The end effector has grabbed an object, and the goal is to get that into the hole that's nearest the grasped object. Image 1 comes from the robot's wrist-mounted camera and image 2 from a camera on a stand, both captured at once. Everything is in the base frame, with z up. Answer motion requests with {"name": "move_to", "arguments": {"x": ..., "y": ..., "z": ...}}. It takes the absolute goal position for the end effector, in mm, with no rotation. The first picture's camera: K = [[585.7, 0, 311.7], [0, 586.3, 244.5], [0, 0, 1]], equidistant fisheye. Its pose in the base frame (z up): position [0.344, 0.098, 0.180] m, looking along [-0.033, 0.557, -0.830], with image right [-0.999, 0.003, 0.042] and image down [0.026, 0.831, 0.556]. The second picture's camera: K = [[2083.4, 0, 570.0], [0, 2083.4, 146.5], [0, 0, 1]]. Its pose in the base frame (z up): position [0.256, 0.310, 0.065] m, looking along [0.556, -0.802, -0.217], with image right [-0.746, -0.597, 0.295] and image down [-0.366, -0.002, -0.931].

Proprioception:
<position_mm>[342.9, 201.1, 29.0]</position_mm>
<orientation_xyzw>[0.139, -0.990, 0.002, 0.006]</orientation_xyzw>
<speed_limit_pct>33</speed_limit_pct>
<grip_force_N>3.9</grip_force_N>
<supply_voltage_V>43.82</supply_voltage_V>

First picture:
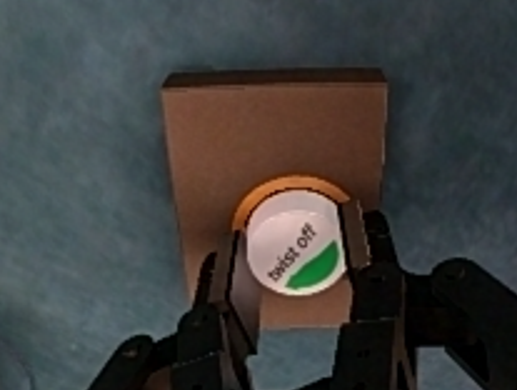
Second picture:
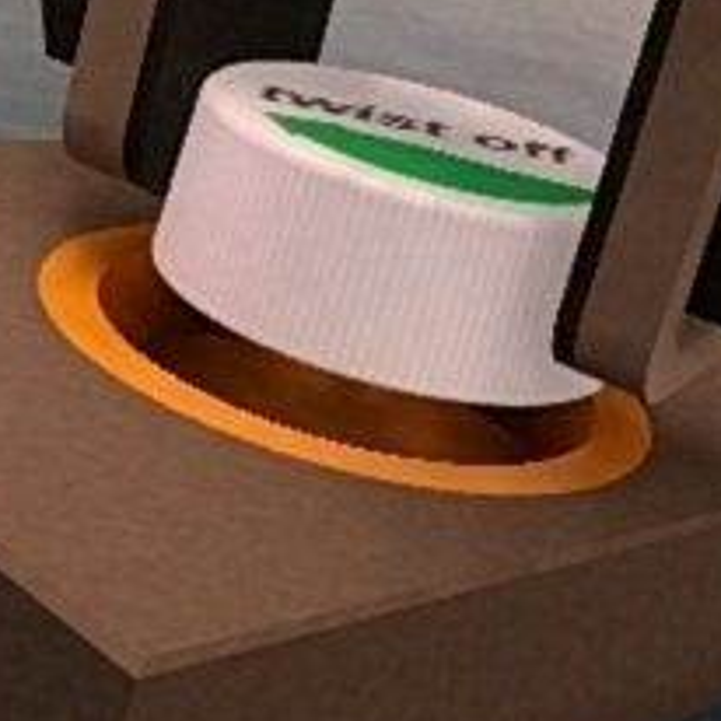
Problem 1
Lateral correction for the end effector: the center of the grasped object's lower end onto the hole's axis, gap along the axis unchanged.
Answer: {"name": "move_to", "arguments": {"x": 343.0, "y": 203.2, "z": 29.0}}

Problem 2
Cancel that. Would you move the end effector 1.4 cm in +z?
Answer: {"name": "move_to", "arguments": {"x": 342.9, "y": 201.1, "z": 43.0}}
